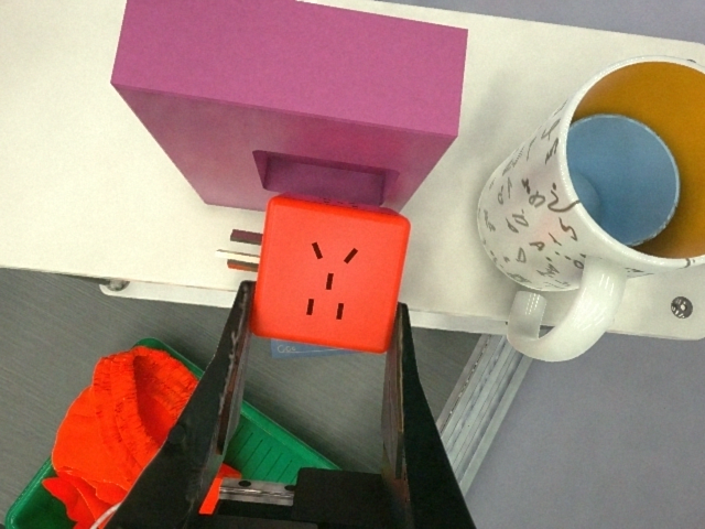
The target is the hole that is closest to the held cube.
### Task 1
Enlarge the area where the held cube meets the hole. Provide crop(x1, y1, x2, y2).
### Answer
crop(160, 130, 480, 450)
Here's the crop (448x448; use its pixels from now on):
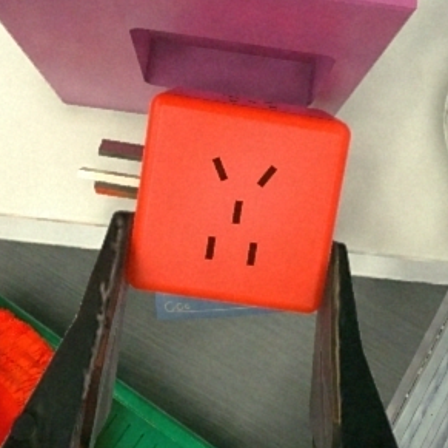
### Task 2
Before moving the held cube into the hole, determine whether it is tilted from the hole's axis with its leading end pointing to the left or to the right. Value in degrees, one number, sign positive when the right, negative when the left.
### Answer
1
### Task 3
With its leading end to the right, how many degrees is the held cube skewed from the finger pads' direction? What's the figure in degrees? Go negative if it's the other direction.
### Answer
2
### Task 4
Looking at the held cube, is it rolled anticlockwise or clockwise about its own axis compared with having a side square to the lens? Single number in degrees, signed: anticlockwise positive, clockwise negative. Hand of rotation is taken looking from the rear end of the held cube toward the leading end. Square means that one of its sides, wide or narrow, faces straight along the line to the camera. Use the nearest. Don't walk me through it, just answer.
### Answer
-1
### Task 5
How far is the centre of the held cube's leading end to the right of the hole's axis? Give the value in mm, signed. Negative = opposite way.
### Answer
8.3
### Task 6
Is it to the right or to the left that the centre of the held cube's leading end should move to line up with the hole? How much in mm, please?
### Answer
8.3 mm left
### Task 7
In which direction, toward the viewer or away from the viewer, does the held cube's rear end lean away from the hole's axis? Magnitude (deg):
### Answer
18° away
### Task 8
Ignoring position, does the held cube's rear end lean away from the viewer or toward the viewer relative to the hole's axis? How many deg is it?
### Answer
18° away
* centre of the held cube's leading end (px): [252, 101]
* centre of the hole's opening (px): [230, 72]
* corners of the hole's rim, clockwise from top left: [127, 25], [339, 57], [309, 107], [145, 84]
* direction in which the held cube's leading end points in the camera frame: [0.16, -0.97, -0.16]
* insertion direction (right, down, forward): [0.12, -0.98, 0.14]
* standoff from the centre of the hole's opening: 8.6 mm
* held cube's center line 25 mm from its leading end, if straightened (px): [242, 175]
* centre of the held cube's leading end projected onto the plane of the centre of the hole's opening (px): [255, 76]
